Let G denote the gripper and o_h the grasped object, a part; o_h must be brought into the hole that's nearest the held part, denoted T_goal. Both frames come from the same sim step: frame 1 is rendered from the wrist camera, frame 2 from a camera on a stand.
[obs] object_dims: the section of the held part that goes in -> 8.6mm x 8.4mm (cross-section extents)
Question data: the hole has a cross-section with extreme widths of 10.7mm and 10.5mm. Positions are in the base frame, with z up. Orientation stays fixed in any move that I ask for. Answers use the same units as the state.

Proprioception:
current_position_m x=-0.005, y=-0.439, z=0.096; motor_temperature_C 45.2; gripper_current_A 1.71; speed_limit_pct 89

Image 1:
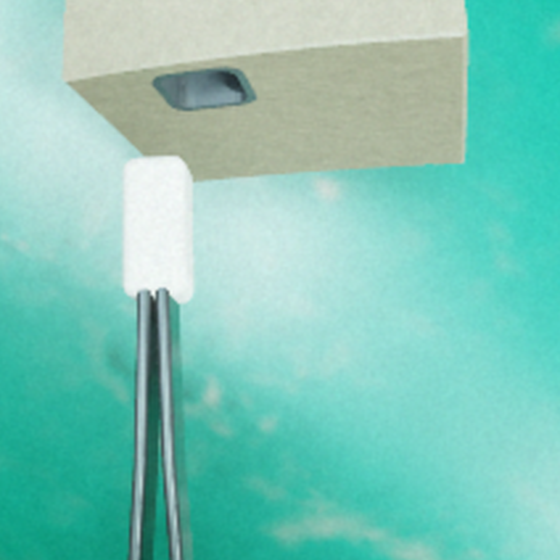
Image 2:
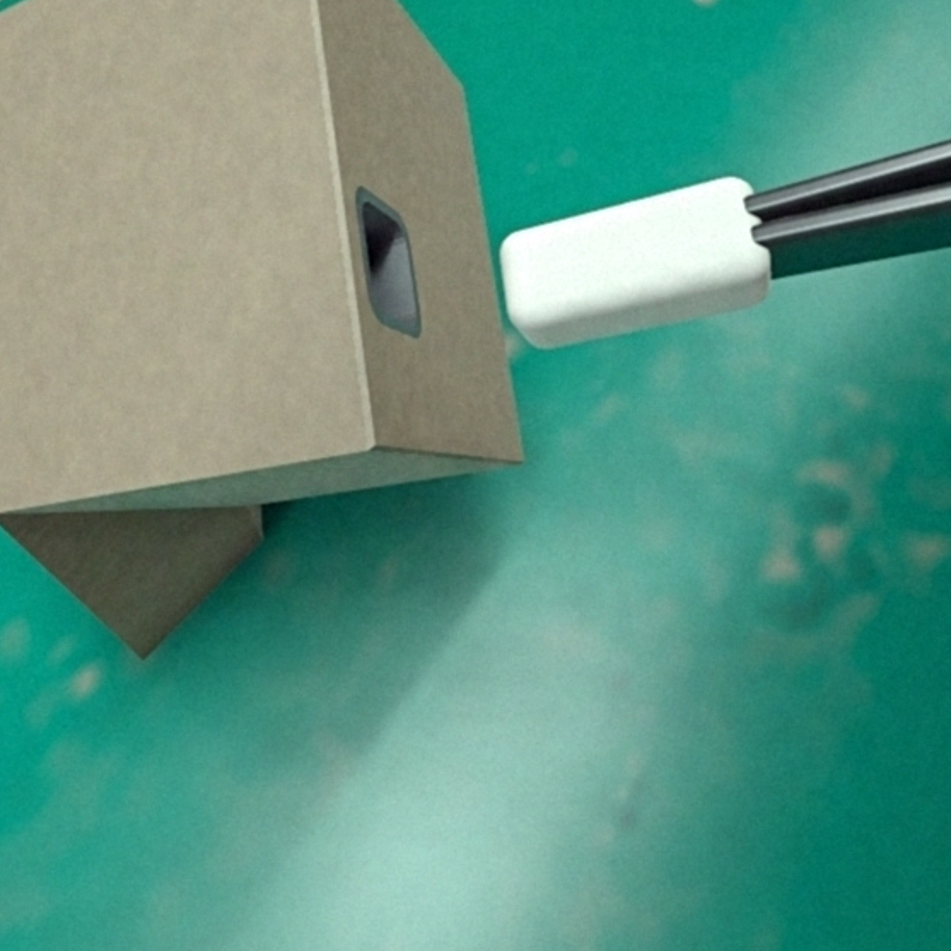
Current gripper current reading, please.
1.71 A
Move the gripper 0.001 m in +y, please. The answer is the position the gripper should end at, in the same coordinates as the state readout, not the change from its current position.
x=-0.005, y=-0.438, z=0.096
